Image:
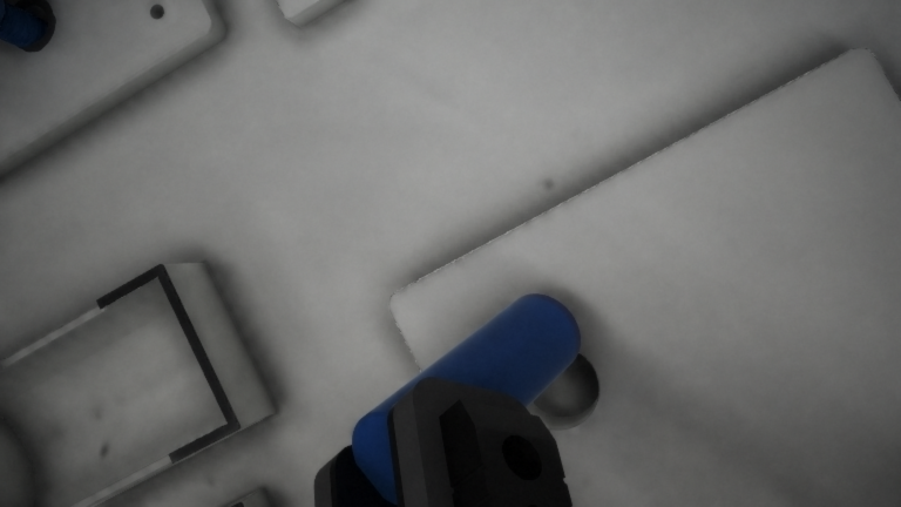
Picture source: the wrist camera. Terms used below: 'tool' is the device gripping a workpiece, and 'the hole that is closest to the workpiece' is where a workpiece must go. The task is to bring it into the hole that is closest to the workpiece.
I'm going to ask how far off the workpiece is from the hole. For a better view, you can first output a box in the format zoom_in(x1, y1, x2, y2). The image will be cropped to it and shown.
zoom_in(340, 157, 690, 507)
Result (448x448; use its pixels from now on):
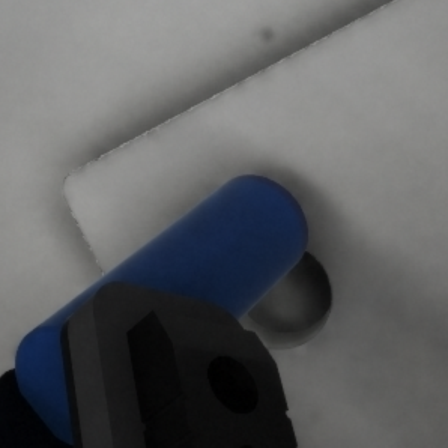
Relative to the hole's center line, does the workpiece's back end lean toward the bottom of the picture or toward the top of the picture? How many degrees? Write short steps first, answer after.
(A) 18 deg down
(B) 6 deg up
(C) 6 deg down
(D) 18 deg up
Leading end at (260, 223)
20 mm back along its center line: (196, 279)
If it were straight, that would be at (244, 237)
The difference has a component of 45.6 px toward the bottom of the picture
At about 7.42 px/mm, that's 45.6 / 7.42 = 6.1 mm
Its back end leans asin(6.1 / 20) = 18° that way, so its leading end points toward the top of the picture
Final answer: A
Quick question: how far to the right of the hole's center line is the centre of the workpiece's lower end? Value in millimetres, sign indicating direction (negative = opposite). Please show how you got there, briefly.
Leading end at (260, 223), hole at (276, 295)
Gap along the axis ≈ 7.1 mm
Pushed straight in, it lands at (265, 219)
Its miss has a component of 11.4 px to the left
Scale that way ≈ 6.42 px/mm
Offset = 11.4 / 6.42 = 1.8 mm
Final answer: -1.8
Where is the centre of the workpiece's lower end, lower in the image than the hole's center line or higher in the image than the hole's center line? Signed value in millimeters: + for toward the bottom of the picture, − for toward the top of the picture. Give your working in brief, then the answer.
Leading end at (260, 223), hole at (276, 295)
Gap along the axis ≈ 7.1 mm
Pushed straight in, it lands at (265, 219)
Its miss has a component of 75.7 px toward the top of the picture
Scale that way ≈ 6.41 px/mm
Offset = 75.7 / 6.41 = 11.8 mm
Final answer: -11.8
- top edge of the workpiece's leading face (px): (252, 173)
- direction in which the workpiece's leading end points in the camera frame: [0.52, -0.31, 0.80]
